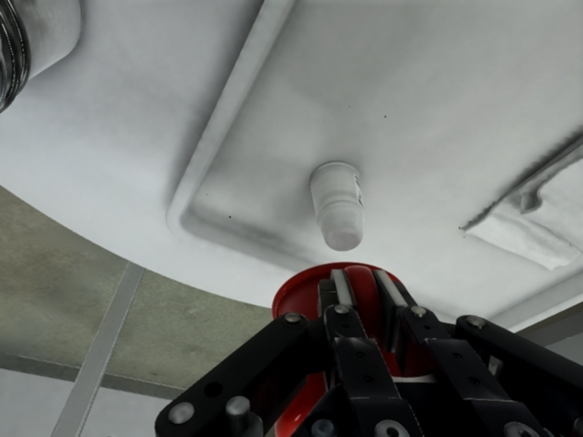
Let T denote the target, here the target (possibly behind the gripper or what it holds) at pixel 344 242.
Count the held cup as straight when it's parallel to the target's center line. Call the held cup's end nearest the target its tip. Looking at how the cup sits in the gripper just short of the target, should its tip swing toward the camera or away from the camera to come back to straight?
Its tip should swing 7° toward the camera.
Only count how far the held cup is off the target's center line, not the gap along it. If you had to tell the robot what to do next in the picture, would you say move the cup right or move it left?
I'd say move it right.
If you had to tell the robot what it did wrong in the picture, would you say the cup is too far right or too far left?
I'd say it's too far left.
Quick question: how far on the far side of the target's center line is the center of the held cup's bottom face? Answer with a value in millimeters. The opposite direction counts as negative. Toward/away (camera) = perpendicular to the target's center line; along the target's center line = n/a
18
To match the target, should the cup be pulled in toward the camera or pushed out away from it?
Pulled in
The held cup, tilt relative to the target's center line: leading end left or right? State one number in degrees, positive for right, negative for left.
-1
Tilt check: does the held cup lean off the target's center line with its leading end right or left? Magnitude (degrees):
Left, 1 deg
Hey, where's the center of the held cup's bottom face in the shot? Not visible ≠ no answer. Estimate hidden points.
(339, 308)
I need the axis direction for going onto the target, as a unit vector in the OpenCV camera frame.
[0.00, -0.69, 0.72]
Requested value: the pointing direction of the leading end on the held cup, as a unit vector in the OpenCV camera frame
[0.01, -0.60, 0.80]
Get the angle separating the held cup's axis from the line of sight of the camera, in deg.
53 deg
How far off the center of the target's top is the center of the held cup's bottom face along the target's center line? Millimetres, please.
43 mm
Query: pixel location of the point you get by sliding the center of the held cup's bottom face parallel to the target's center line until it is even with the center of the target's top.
(333, 258)
